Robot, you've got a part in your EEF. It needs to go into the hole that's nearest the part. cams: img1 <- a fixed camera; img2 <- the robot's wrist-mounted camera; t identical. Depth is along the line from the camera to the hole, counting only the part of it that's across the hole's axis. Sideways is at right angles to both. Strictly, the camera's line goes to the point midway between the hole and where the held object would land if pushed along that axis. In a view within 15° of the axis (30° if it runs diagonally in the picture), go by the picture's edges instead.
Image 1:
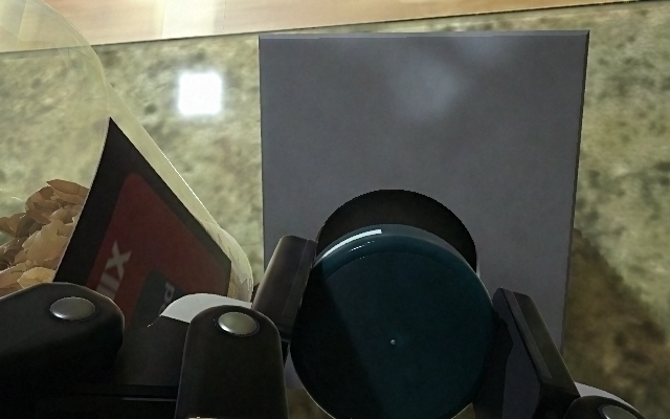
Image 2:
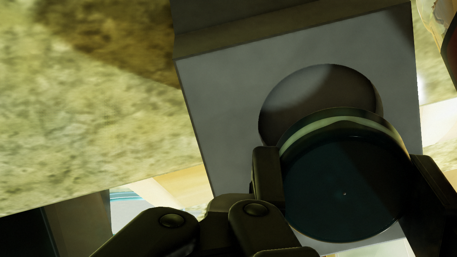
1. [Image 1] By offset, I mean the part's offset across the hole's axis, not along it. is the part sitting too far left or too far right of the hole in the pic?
too far right
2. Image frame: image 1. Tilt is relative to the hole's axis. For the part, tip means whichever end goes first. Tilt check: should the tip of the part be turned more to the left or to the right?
right
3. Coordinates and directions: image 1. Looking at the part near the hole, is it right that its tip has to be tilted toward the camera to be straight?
Yes
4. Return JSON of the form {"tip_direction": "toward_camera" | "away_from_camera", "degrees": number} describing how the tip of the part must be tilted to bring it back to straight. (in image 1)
{"tip_direction": "toward_camera", "degrees": 3}
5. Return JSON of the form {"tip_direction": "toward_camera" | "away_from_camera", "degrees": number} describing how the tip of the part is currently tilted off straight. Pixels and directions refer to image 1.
{"tip_direction": "away_from_camera", "degrees": 3}
